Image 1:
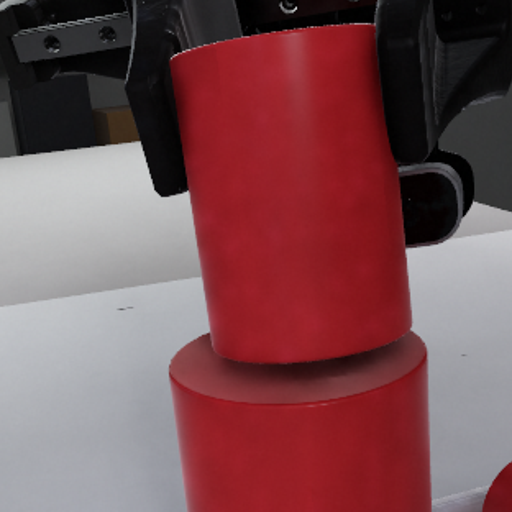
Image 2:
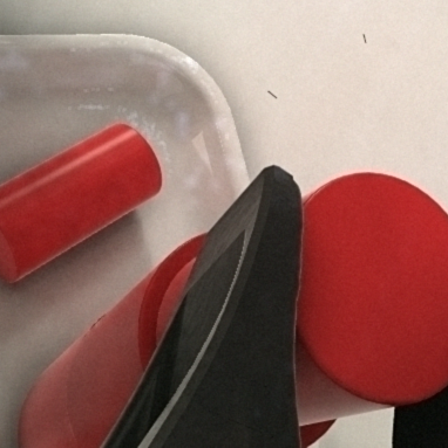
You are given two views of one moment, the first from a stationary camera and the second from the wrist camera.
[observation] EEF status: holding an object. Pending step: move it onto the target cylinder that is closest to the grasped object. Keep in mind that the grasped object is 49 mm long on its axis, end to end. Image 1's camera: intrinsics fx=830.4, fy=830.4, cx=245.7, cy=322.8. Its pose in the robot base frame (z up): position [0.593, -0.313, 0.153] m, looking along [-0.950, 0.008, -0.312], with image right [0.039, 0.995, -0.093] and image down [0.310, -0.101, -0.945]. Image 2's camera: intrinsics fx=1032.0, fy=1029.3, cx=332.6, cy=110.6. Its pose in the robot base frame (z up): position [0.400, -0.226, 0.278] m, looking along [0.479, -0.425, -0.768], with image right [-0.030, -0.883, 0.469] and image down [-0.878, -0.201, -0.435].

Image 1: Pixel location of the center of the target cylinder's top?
x=296, y=351
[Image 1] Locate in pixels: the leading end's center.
x=311, y=334
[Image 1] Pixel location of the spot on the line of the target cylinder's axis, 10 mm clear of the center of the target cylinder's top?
x=291, y=297
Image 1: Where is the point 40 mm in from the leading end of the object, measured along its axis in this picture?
x=282, y=100
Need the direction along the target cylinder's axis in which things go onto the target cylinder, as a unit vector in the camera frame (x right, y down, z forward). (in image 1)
[0.09, 0.95, 0.31]
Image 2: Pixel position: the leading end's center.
x=244, y=337
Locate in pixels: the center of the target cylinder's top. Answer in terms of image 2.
x=253, y=338
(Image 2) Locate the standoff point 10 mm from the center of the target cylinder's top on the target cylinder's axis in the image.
x=275, y=323
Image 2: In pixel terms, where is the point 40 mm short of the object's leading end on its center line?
x=356, y=295
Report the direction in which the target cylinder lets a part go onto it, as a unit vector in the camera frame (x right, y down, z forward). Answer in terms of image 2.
[-0.47, 0.44, 0.77]
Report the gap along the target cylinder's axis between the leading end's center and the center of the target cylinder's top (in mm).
3 mm
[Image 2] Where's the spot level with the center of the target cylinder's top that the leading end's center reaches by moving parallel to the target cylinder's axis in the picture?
x=238, y=341
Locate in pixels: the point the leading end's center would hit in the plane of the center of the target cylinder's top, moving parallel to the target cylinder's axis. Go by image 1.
x=312, y=348
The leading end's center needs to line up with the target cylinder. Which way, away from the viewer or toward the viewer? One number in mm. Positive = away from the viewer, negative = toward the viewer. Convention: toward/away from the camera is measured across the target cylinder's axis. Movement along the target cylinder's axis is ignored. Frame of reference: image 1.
-1
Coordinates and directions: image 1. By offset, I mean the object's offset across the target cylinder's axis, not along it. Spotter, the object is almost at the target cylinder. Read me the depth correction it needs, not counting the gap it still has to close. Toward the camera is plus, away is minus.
+1 mm
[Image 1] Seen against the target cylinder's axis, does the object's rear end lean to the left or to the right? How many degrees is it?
left, 3°
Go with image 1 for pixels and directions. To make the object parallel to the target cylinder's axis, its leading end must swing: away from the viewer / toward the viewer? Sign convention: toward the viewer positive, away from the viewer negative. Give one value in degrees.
-5
